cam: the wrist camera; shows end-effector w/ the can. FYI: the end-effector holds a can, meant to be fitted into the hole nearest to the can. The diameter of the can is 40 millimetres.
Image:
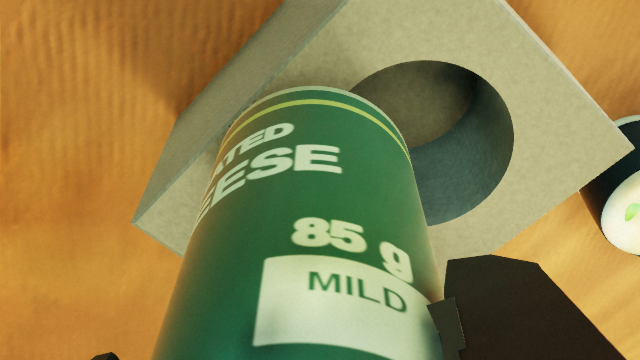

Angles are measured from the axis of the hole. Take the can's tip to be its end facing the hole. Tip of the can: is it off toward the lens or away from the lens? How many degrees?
Away from the lens, 3°

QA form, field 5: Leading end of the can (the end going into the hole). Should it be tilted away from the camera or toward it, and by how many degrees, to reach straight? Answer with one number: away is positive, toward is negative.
-3°

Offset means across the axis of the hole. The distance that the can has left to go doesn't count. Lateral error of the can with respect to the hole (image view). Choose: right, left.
Left

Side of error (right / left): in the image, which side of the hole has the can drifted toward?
Left

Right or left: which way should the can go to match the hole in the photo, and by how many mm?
Right, 22.3 mm
